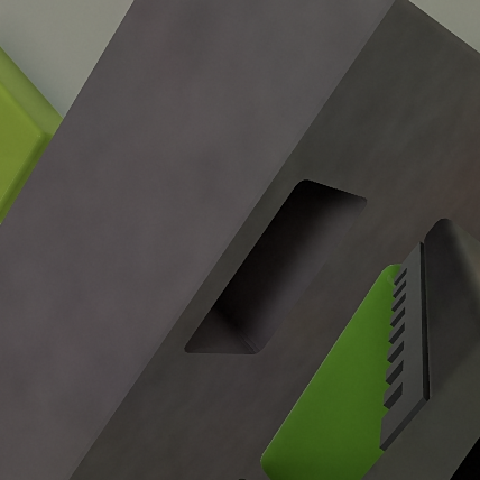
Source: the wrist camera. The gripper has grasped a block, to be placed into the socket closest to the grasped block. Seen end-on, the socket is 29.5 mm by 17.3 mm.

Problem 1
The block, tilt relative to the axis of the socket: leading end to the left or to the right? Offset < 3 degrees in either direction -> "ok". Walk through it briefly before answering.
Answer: Leading end at [362, 358]
10 mm back along its center line: [422, 423]
If it were straight, that would be at [423, 422]
The difference has a component of 2.0 px to the left
At about 9.58 px/mm, that's 2.0 / 9.58 = 0.2 mm
Its rear end leans asin(0.2 / 10) = 1° that way, so its leading end points to the right
Final answer: ok
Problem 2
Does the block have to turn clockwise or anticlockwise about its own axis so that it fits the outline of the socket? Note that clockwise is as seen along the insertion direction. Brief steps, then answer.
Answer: Across its leading end, its midline runs from [301, 449] to [431, 256]
Matched to the socket, that would run from [288, 452] to [443, 257]
So it's rolled about 9° anticlockwise
Final answer: Clockwise
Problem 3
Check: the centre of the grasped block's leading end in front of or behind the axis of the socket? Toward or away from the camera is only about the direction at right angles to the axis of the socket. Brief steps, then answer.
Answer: Leading end at [362, 358], socket at [278, 273]
Gap along the axis ≈ 25.5 mm
Pushed straight in, it lands at [230, 219]
Its miss has a component of 72.1 px toward the viewer
Scale that way ≈ 4.17 px/mm
Offset = 72.1 / 4.17 = 17.3 mm
Final answer: In front
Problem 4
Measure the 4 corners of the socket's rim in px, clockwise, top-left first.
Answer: [301, 177], [370, 199], [258, 354], [180, 352]
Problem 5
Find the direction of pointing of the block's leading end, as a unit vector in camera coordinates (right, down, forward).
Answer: [-0.63, -0.64, 0.45]
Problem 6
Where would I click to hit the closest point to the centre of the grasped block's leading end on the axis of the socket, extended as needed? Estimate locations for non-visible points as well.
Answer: [398, 399]
